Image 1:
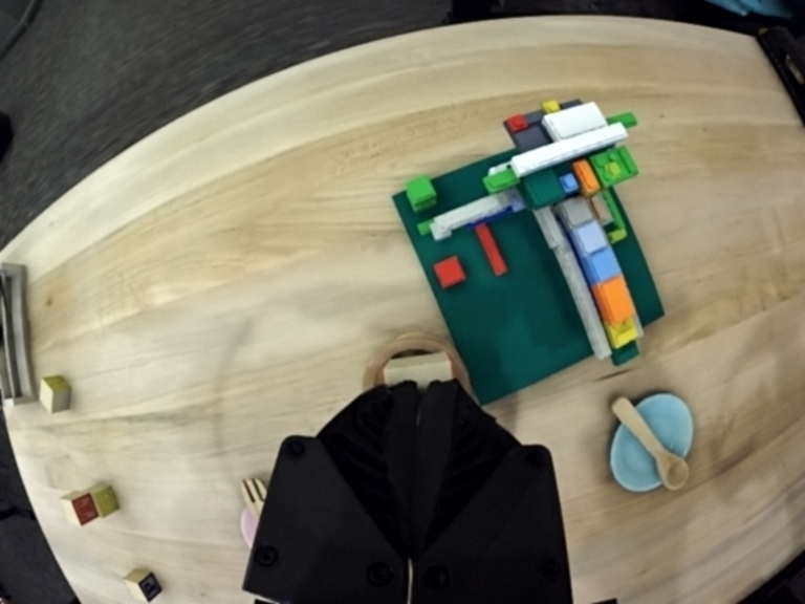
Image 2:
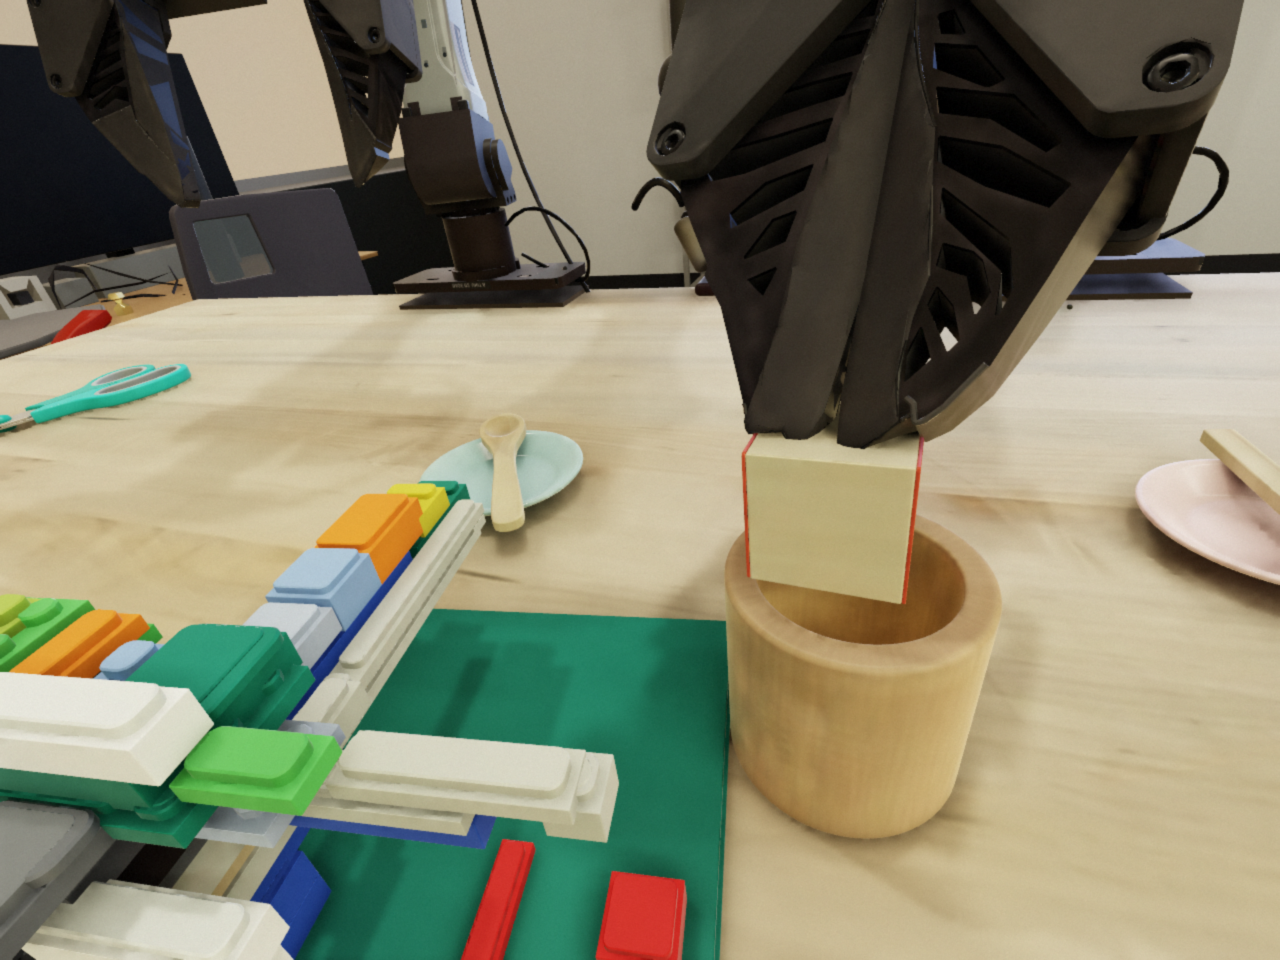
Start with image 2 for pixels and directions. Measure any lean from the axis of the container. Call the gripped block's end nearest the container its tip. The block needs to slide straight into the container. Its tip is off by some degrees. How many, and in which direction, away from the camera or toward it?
2.0 degrees, toward the camera.

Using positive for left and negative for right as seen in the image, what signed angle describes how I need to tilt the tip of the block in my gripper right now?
1.8°

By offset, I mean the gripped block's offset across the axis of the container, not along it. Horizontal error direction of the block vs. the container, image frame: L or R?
L

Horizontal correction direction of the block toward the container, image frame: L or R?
R

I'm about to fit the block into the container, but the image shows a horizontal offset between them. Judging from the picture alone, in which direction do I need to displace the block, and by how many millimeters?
Right, 5 mm.

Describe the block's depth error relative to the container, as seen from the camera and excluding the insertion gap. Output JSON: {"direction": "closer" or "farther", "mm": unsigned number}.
{"direction": "closer", "mm": 5}

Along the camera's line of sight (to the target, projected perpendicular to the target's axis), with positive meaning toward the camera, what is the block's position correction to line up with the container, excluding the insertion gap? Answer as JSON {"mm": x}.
{"mm": -5}

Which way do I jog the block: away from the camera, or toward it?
away

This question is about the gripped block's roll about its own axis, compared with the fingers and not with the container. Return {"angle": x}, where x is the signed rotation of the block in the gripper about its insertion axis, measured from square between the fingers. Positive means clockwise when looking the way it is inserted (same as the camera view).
{"angle": -9.7}

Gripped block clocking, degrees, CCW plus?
+9.7°

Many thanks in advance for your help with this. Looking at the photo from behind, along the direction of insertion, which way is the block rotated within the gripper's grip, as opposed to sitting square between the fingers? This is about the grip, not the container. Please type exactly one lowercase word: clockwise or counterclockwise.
counterclockwise
